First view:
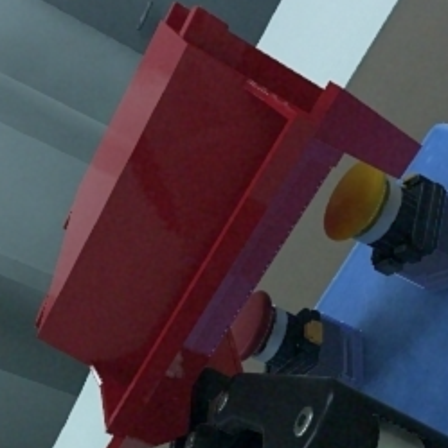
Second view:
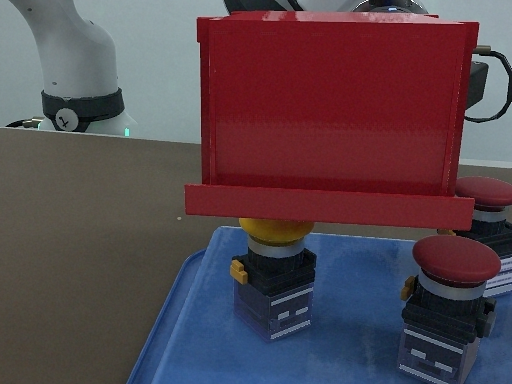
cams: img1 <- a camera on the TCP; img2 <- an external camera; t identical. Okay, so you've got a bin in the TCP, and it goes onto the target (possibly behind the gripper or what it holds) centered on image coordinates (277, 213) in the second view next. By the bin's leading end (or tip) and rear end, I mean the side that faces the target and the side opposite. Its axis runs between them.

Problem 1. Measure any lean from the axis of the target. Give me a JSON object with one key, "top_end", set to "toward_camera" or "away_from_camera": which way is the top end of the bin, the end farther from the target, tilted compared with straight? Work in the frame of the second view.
{"top_end": "away_from_camera"}

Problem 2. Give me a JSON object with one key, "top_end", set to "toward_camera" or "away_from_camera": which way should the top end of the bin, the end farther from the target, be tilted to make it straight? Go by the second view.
{"top_end": "toward_camera"}

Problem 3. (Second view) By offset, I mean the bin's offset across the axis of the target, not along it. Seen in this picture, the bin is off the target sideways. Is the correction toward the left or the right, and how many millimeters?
Toward the left, 23 mm

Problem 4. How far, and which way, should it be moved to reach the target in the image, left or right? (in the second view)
23 mm left

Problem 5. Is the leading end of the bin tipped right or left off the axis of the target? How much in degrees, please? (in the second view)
right, 1.3°
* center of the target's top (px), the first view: [346, 196]
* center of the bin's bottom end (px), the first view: [273, 218]
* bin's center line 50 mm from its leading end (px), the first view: [170, 166]
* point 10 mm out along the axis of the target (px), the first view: [327, 186]
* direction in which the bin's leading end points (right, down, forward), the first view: [0.86, 0.40, 0.33]
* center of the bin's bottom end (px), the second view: [325, 170]
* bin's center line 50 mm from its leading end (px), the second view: [330, 71]
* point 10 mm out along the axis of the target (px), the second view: [278, 195]
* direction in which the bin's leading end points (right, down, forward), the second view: [-0.01, 0.95, 0.33]
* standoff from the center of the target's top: 25 mm
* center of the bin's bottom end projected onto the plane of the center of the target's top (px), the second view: [321, 214]
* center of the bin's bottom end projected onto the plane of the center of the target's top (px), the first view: [319, 242]
